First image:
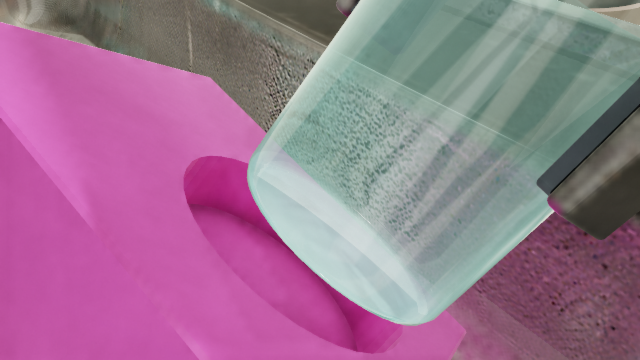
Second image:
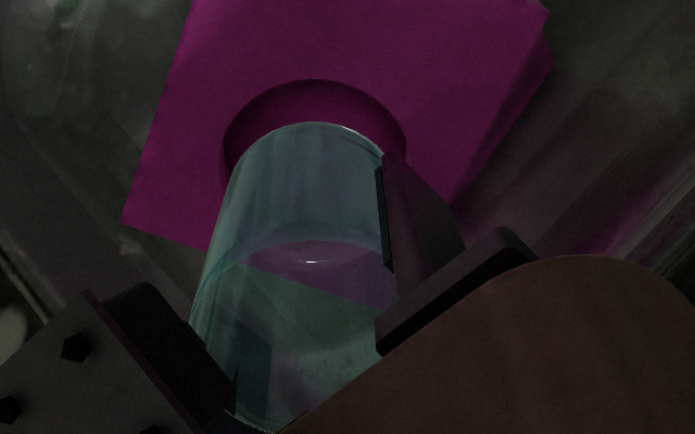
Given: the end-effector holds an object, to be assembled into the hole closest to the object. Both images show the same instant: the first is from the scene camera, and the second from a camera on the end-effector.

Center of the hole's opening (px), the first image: (299, 244)
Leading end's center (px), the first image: (338, 238)
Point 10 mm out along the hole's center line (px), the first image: (328, 211)
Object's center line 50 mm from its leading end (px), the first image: (502, 52)
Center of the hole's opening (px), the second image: (314, 171)
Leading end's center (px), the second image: (314, 197)
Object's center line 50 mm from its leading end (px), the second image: (315, 292)
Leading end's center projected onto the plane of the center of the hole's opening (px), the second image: (314, 187)
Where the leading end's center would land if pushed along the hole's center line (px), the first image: (319, 260)
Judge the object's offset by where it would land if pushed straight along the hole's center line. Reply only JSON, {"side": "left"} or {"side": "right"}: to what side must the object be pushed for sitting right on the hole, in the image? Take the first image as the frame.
{"side": "left"}
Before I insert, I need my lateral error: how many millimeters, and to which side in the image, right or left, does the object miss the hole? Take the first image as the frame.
5.5 mm, right
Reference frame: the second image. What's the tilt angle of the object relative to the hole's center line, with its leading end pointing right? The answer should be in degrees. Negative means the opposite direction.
-1
